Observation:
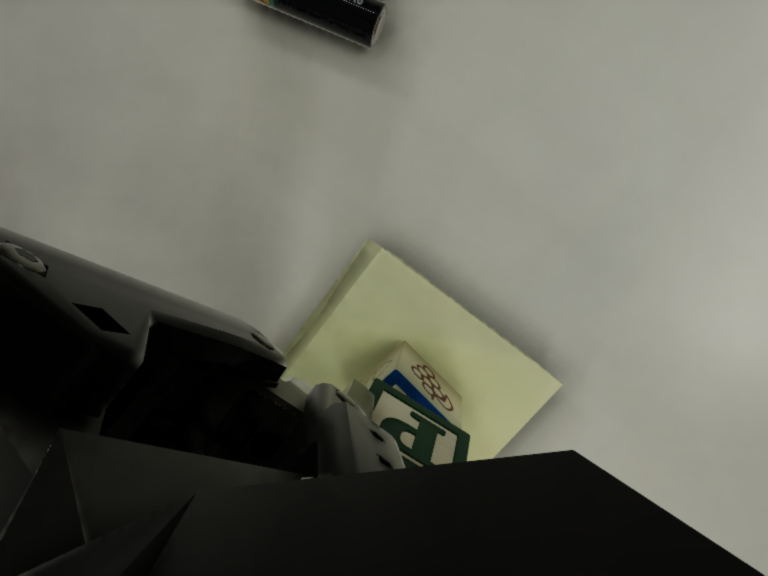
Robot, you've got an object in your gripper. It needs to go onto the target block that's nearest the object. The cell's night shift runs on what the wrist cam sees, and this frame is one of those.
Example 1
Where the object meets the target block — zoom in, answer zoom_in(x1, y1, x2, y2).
zoom_in(300, 266, 610, 576)
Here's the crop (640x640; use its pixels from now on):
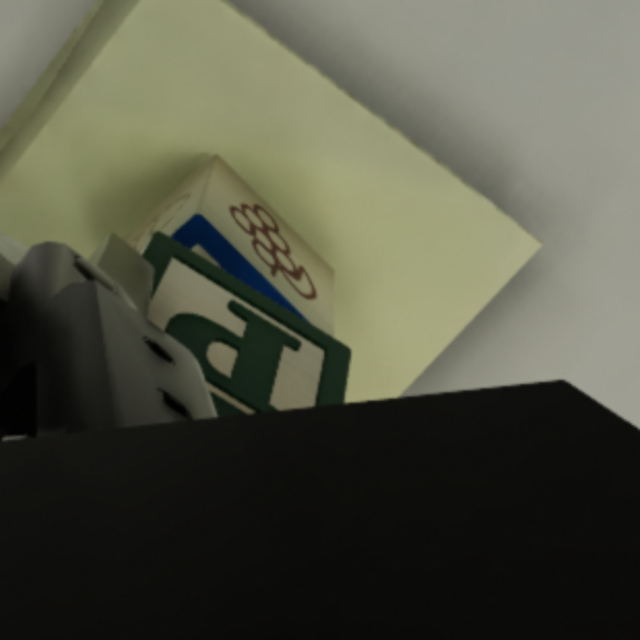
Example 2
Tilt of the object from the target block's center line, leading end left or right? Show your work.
Leading end at (198,371)
10 mm back along its center line: (183,412)
If it were straight, that would be at (190,409)
The difference has a component of 5.5 px left
At about 8.05 px/mm, that's 5.5 / 8.05 = 0.7 mm
Its tail end leans asin(0.7 / 10) = 4° that way, so its leading end points right
Answer: Right
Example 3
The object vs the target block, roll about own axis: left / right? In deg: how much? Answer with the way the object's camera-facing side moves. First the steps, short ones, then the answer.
Across its leading end, its midline runs from (103,312) to (294,430)
Matched to the target block, that would run from (120,293) to (276,448)
So it's rolled about 15° left
Answer: Left, 15°
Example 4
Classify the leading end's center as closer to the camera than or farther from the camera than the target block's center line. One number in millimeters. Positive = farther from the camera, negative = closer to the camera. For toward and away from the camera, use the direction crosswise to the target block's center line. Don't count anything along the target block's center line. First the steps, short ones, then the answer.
Leading end at (198,371), target block at (197,341)
Gap along the axis ≈ 23.1 mm
Pushed straight on, it lands at (215,296)
Its miss has a component of 47.9 px closer to the camera
Scale that way ≈ 6.06 px/mm
Offset = 47.9 / 6.06 = 7.9 mm
Answer: -7.9
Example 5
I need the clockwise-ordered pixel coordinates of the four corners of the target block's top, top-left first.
(61,335), (196,211), (336,348), (197,465)
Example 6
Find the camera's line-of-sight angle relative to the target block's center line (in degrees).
27°
